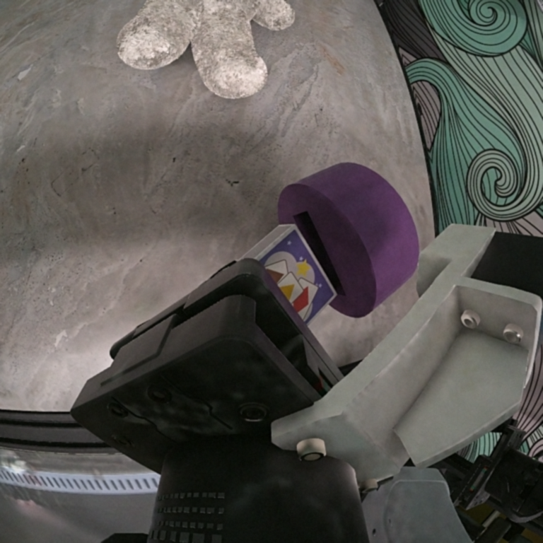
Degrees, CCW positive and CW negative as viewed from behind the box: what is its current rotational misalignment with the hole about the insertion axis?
-9°
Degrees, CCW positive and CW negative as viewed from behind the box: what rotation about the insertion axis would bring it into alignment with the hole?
9°
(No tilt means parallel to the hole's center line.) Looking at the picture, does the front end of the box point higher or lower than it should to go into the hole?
higher
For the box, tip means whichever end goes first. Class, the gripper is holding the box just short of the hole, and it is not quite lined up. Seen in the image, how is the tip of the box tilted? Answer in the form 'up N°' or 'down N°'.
up 11°
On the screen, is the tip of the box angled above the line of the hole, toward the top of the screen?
Yes
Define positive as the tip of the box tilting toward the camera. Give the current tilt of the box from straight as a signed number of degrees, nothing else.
-2
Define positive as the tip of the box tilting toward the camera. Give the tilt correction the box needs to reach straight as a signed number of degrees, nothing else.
2
